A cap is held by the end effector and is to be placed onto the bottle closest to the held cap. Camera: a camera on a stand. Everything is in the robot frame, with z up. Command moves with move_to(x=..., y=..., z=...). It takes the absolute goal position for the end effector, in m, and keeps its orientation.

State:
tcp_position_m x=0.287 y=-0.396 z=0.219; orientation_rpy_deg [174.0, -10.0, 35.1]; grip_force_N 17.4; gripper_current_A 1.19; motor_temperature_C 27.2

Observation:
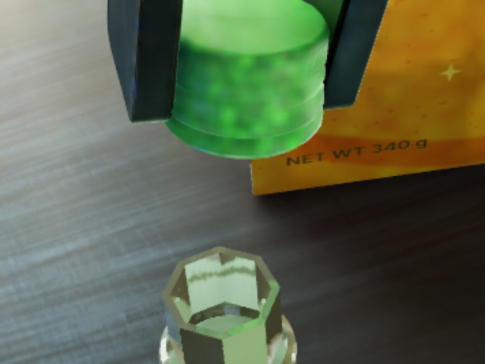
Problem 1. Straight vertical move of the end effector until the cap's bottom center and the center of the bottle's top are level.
move_to(x=0.287, y=-0.396, z=0.190)
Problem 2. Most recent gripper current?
1.19 A
